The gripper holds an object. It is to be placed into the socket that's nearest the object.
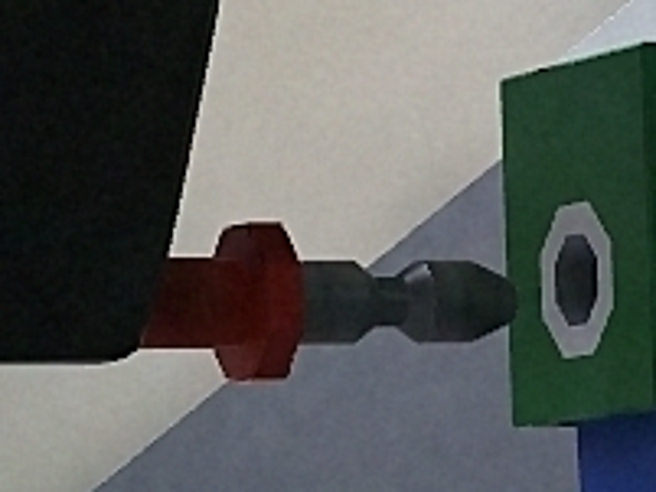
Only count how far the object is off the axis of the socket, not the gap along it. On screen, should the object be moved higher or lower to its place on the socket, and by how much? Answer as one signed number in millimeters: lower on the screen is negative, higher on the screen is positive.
+2 mm
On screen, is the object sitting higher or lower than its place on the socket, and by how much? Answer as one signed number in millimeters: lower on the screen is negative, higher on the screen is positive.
-2 mm
